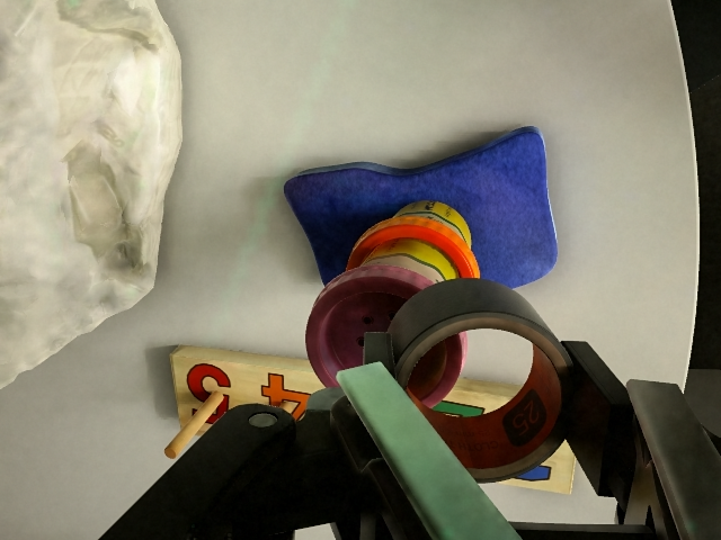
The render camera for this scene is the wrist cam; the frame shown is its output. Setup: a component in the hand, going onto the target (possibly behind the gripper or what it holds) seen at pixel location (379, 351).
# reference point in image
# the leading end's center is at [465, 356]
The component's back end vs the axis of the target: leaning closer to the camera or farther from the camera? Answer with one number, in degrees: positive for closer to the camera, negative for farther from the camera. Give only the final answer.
10.1

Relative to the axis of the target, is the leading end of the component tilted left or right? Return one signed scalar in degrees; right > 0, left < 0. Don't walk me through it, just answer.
-12.7

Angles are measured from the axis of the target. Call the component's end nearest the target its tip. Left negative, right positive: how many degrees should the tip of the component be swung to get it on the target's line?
12.7°

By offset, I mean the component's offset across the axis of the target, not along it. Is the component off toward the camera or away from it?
toward

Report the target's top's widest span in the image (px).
159

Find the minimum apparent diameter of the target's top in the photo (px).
134

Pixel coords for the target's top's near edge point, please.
[400, 282]

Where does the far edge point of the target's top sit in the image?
[360, 413]

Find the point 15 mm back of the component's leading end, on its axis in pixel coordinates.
[475, 380]

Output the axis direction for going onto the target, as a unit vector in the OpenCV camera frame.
[0.25, -0.38, 0.89]

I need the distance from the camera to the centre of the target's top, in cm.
19.5 cm

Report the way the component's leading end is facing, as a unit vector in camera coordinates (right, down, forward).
[0.00, -0.28, 0.96]

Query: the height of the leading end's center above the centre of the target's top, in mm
10

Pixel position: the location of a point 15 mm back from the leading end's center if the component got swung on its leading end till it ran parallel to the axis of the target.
[459, 385]

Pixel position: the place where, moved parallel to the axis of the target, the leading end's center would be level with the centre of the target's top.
[469, 338]
